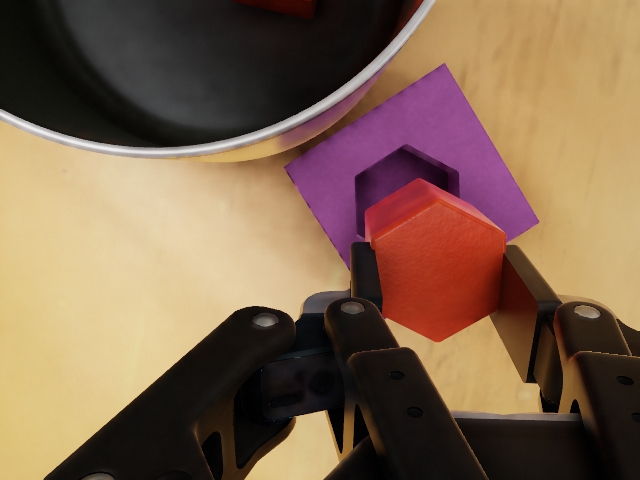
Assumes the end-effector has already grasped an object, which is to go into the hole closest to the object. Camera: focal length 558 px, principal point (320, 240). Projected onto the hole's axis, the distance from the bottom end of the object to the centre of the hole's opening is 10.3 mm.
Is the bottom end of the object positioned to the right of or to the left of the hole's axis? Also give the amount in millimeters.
2.2 mm right
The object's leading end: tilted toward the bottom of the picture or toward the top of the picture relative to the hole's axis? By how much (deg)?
9 degrees up
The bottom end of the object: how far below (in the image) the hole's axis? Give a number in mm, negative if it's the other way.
11.1
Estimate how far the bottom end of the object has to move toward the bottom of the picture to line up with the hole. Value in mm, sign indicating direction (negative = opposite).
-11.1
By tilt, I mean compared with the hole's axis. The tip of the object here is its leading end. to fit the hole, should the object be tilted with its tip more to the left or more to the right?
left
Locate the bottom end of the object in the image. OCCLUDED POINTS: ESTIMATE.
(418, 238)
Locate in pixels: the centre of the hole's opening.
(407, 204)
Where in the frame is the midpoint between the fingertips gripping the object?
(432, 271)
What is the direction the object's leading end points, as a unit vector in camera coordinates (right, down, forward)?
[0.03, -0.25, 0.97]
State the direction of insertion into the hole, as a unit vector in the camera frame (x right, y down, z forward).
[-0.01, -0.11, 0.99]
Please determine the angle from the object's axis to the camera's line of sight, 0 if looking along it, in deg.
17
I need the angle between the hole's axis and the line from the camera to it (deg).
10
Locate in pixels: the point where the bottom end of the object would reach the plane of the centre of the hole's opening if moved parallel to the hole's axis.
(413, 235)
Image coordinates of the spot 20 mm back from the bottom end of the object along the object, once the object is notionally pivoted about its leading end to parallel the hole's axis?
(430, 244)
